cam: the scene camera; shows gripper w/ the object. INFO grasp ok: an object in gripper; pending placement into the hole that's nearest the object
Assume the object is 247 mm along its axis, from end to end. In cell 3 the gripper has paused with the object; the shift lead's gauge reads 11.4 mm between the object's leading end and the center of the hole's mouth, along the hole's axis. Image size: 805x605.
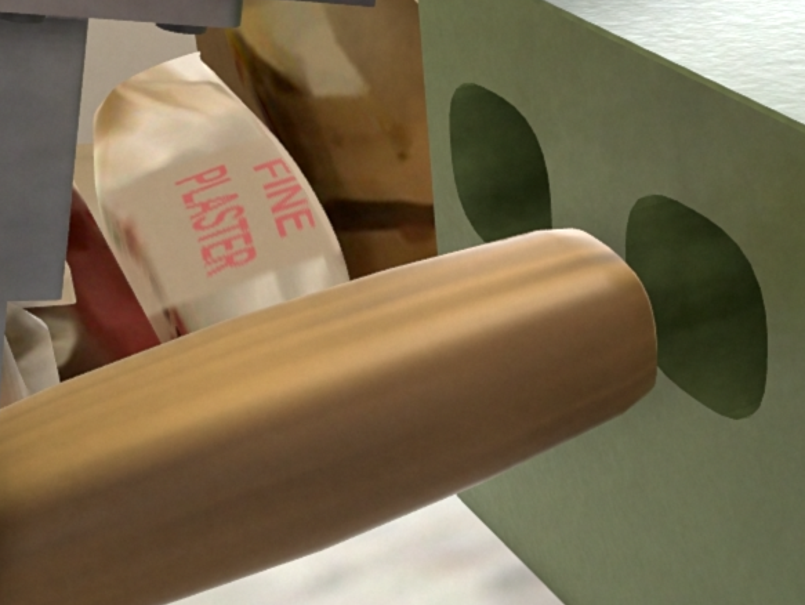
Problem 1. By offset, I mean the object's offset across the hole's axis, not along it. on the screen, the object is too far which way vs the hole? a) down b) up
b

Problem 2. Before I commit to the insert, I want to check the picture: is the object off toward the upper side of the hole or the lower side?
It's off toward the upper side in the picture.

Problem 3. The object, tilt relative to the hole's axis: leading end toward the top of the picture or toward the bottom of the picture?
up

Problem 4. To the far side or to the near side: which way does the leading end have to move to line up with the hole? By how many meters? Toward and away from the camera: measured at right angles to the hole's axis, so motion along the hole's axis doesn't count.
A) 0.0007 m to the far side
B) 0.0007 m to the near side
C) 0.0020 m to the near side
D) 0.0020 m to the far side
D

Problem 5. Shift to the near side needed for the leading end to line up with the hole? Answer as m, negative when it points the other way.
-0.0020

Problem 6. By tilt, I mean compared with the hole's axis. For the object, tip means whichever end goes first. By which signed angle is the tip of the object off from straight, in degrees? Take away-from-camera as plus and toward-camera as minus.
-4°
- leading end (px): (617, 307)
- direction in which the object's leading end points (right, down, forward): [0.85, -0.31, 0.42]
